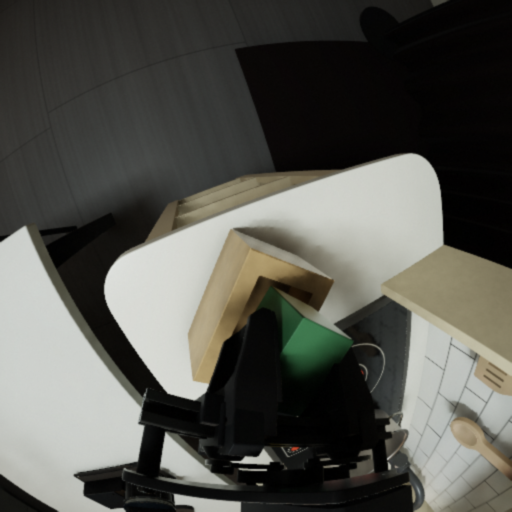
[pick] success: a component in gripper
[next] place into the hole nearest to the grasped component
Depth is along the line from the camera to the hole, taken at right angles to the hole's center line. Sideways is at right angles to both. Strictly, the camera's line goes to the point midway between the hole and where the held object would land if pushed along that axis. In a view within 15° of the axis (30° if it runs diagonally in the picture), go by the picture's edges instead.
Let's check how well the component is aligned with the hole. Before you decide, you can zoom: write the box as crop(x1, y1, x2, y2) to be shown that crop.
crop(150, 250, 360, 460)
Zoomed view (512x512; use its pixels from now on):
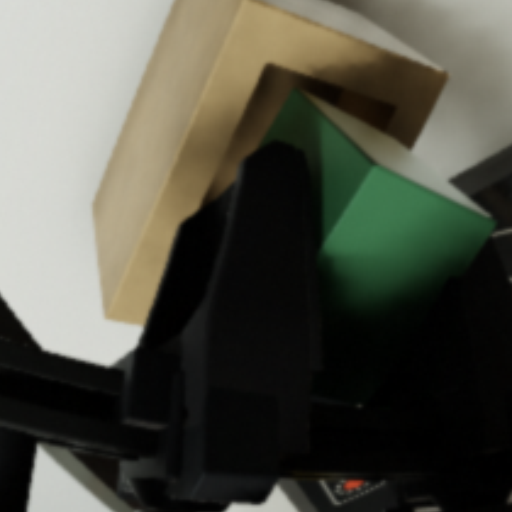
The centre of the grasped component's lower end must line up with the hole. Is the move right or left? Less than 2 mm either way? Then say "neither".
neither
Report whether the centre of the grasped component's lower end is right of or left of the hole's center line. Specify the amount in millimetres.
left, 0.4 mm
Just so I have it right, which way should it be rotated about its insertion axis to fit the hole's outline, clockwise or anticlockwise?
Anticlockwise
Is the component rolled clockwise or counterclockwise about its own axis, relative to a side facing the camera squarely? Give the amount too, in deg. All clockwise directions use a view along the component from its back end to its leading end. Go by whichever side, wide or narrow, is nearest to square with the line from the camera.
counterclockwise, 28 deg
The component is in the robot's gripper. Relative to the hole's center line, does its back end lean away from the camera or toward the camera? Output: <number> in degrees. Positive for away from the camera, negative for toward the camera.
-7
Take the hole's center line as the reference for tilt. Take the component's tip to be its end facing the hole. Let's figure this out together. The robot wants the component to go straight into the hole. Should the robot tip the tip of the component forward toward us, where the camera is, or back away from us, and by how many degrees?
Forward toward us, 7 degrees.
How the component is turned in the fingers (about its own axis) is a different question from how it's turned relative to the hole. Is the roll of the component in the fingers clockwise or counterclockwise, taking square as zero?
clockwise
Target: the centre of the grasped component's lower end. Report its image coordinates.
[296, 195]
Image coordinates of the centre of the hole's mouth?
[289, 180]
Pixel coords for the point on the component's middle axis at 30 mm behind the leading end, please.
[352, 276]
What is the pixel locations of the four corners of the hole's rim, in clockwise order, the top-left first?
[266, 61], [398, 106], [307, 274], [179, 250]
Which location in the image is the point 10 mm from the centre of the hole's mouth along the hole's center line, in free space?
[306, 206]
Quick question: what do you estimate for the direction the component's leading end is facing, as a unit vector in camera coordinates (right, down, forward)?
[-0.24, -0.17, 0.96]
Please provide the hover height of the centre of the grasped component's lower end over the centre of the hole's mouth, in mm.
4.8 mm
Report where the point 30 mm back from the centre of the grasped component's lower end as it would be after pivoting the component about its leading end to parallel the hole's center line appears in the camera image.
[358, 291]
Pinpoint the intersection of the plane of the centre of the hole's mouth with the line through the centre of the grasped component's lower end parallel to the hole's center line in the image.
[288, 183]
